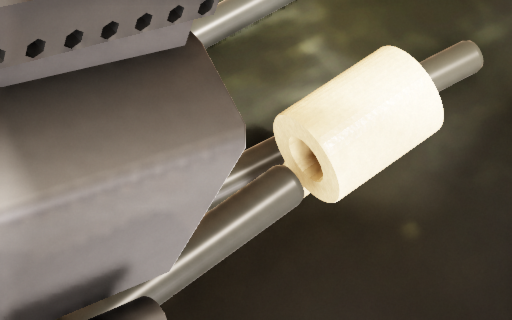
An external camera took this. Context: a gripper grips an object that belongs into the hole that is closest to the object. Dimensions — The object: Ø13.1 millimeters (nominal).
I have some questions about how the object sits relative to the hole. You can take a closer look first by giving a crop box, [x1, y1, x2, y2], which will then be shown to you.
[130, 80, 350, 300]
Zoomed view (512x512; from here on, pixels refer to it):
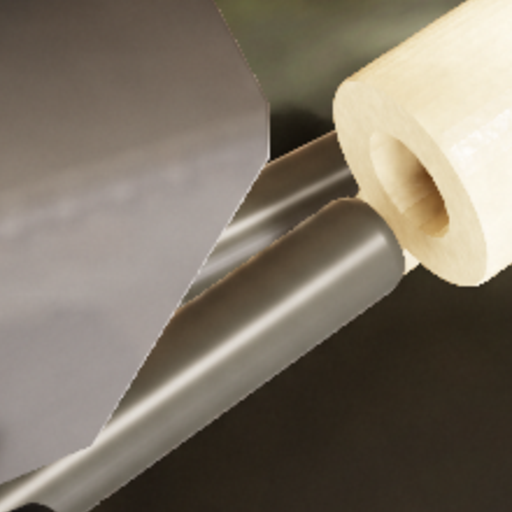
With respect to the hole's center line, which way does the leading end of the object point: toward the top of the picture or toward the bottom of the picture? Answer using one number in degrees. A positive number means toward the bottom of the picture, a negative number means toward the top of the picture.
-1
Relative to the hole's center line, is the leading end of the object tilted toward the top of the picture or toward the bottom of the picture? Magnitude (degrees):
1° up
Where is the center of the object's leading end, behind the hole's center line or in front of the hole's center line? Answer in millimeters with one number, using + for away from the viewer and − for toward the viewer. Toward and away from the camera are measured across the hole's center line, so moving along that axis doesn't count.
-2
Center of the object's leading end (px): (375, 236)
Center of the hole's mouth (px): (408, 184)
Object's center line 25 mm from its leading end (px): (218, 348)
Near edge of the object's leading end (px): (391, 225)
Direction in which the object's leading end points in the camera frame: [0.77, -0.53, 0.36]
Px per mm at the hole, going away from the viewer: 2.9
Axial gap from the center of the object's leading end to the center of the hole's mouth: 8 mm
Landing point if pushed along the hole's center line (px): (426, 201)
